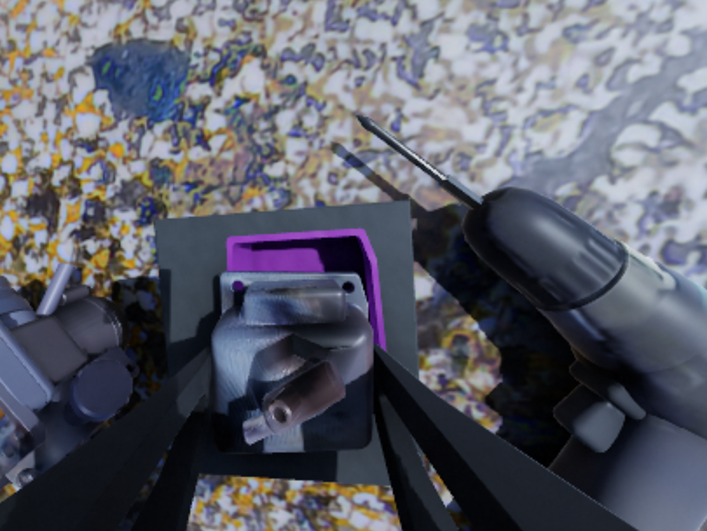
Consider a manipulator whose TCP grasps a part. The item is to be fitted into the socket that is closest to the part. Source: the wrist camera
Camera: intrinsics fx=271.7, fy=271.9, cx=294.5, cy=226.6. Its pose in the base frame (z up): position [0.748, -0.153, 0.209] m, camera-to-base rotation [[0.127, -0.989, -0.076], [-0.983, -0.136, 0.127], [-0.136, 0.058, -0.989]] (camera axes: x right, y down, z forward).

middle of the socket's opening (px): [305, 320]
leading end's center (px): [294, 353]
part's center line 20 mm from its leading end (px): [295, 384]
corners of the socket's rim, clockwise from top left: [229, 243], [374, 234], [384, 401], [242, 398]
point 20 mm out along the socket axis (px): [299, 343]
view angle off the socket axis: 23 degrees
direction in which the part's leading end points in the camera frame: [-0.01, -0.05, 1.00]
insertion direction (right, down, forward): [0.14, -0.06, 0.99]
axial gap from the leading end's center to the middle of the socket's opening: 5.8 mm
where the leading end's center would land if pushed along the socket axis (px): [296, 346]
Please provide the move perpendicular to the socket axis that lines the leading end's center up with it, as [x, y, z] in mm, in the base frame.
[11.9, -2.2, 0.0]
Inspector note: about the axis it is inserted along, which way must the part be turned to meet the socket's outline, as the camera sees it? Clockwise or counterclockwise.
counterclockwise
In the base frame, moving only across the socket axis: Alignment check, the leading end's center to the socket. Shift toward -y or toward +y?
-y
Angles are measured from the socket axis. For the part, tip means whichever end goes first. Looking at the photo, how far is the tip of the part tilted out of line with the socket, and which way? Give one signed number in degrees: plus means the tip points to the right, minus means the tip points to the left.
-8°
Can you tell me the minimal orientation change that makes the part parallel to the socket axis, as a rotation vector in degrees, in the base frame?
[-8, -2, 0]
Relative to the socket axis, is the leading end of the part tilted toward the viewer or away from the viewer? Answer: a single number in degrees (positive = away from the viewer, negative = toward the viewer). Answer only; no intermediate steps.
+2
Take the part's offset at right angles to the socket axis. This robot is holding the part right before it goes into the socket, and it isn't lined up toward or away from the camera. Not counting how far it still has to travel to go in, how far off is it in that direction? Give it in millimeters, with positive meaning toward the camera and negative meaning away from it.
-12.1 mm
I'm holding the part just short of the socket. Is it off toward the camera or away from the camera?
It's off away from the camera.
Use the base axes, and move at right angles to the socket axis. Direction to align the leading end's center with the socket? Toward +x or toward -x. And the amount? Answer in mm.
11.9 mm +x
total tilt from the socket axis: 8 degrees
